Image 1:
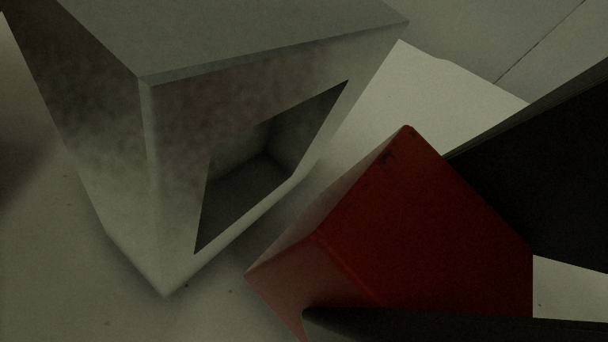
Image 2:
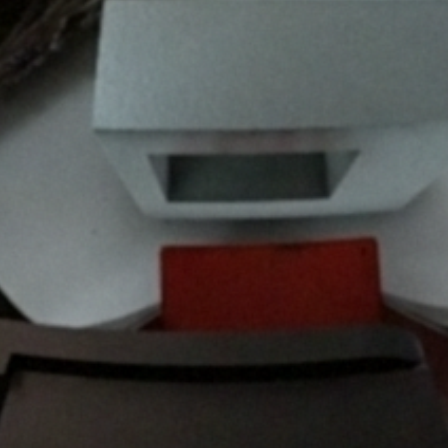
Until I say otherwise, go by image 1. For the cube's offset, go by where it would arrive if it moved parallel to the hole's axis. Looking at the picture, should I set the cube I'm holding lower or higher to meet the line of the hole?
lower

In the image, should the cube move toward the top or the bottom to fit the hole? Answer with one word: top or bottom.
bottom

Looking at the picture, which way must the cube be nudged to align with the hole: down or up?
Down

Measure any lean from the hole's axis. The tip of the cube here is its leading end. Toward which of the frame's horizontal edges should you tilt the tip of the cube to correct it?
Toward the bottom edge

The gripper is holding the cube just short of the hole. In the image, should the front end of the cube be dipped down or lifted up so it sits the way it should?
down

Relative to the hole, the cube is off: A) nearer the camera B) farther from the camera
B

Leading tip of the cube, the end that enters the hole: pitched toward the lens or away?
Toward the lens

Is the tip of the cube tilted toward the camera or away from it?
toward
